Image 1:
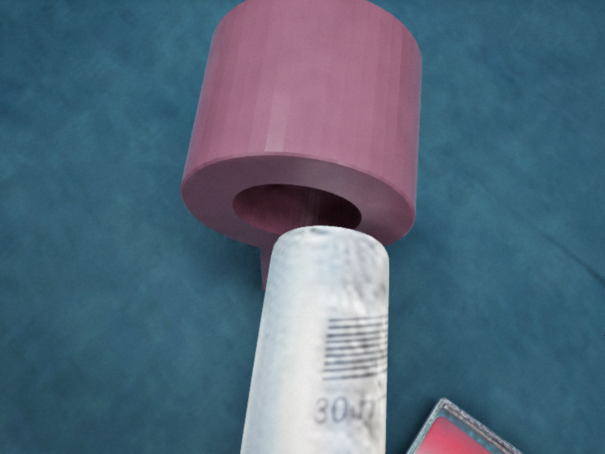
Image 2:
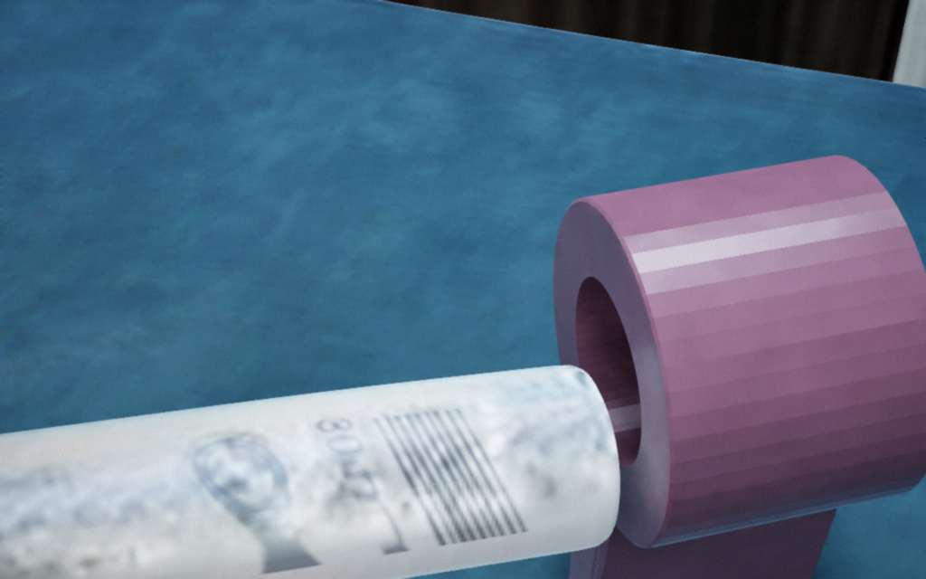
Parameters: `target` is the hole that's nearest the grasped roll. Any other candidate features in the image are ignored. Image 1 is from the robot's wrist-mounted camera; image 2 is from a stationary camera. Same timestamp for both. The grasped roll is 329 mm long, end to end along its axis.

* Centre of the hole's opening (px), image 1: (296, 213)
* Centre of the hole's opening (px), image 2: (607, 373)
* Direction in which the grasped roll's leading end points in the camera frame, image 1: [0.10, -0.87, 0.48]
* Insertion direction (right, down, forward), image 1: [0.11, -0.91, 0.39]
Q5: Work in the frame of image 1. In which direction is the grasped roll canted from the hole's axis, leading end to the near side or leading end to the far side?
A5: Far side
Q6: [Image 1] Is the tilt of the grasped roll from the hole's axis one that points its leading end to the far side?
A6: Yes
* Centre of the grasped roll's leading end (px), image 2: (589, 454)
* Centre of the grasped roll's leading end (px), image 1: (330, 250)
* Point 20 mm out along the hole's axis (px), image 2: (508, 392)
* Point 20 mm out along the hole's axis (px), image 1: (288, 277)
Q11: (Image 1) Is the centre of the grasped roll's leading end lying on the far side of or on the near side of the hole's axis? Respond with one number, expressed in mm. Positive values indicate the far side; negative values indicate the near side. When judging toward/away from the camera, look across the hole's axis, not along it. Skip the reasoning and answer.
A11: 9.4
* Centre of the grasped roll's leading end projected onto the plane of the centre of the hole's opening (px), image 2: (623, 447)
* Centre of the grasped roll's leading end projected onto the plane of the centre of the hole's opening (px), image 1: (332, 230)
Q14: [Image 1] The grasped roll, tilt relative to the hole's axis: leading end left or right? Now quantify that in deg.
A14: 0°
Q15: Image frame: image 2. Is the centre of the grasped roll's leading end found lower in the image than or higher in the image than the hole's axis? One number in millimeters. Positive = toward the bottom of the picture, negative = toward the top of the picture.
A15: 14.7
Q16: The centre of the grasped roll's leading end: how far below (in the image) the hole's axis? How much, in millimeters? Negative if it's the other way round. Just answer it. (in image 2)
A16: 14.7
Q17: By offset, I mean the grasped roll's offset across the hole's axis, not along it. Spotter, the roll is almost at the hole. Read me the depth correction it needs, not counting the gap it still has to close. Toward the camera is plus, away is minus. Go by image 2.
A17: -0.8 mm
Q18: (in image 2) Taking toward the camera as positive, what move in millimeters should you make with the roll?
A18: -0.8 mm
